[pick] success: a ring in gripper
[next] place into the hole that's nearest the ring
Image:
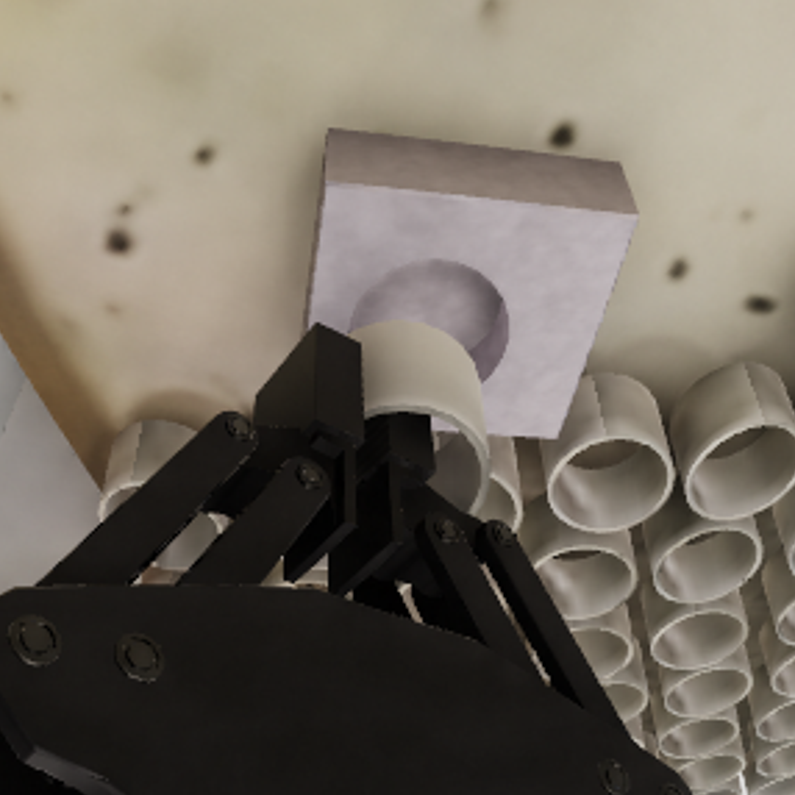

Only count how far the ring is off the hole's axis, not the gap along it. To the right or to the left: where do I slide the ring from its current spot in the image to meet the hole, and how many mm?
To the right, 6.4 mm
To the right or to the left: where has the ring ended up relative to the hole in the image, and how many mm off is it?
To the left, 6.4 mm
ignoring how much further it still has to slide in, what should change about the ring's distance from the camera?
make it farther
